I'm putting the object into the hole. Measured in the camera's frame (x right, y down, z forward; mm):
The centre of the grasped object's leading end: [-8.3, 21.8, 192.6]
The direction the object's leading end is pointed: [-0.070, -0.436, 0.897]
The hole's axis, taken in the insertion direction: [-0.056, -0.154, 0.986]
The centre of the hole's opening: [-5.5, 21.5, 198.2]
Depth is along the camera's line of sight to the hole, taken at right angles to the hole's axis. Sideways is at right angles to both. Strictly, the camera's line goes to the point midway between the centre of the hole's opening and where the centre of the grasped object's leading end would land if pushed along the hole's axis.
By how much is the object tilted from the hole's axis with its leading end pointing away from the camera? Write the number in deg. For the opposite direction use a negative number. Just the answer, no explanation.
-17.0

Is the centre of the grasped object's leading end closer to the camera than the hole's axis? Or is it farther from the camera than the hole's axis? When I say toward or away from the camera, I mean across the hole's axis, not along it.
Closer

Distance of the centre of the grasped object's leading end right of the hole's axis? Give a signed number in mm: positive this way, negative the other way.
-3.1
